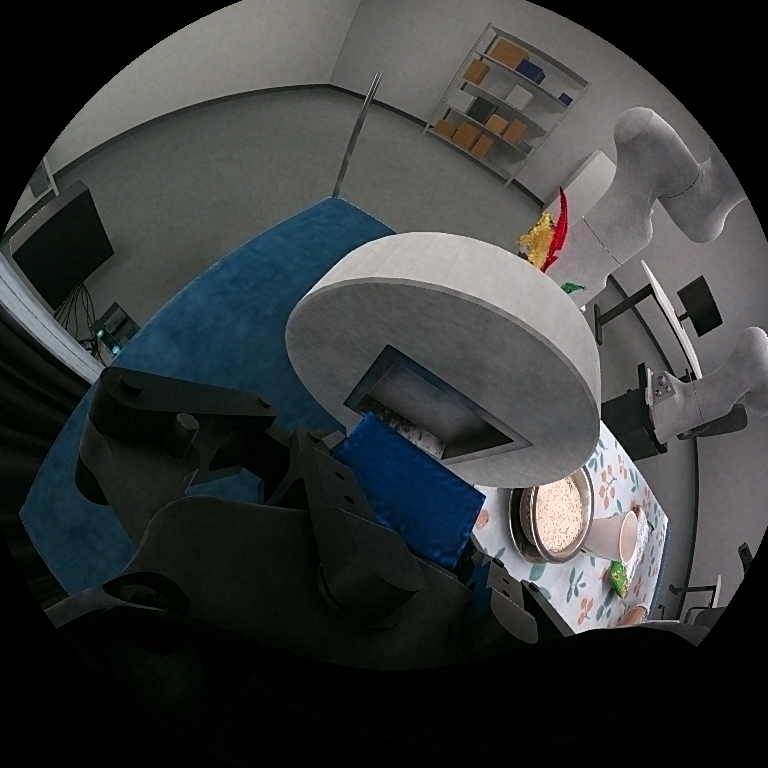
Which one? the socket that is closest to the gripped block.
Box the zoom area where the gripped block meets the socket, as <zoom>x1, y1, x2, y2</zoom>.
<zoom>270, 230, 590, 550</zoom>
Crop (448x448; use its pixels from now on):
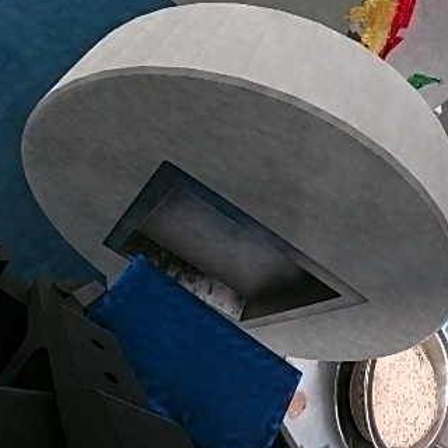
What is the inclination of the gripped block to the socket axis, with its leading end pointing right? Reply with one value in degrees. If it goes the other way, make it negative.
6.1
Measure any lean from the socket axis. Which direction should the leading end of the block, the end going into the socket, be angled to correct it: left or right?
left
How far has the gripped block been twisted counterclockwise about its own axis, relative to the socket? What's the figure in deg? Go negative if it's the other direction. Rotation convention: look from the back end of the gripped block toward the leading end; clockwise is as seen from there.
6.1
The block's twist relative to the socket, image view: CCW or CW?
CCW
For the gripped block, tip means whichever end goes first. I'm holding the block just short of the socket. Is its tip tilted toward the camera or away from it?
Away from the camera.
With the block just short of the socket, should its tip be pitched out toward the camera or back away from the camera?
Out toward the camera
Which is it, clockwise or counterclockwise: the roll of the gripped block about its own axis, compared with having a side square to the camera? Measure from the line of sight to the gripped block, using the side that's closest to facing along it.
Clockwise
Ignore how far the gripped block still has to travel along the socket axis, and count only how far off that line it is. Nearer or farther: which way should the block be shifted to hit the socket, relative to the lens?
Nearer
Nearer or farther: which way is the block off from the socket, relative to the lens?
Farther
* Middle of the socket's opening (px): (217, 270)
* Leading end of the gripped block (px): (185, 342)
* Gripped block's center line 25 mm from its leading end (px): (148, 399)
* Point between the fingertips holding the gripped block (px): (168, 371)
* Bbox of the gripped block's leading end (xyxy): [98, 252, 304, 398]
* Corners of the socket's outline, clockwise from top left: (176, 183), (343, 296), (240, 321), (118, 247)
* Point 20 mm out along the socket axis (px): (195, 318)
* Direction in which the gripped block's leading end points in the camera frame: [0.51, -0.62, 0.60]
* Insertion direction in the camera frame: [0.43, -0.77, 0.47]
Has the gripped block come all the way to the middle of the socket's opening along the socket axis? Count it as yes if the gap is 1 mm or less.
No
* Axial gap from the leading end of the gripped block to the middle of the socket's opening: 27.0 mm
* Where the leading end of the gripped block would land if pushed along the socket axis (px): (213, 280)
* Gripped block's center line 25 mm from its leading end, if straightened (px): (154, 405)
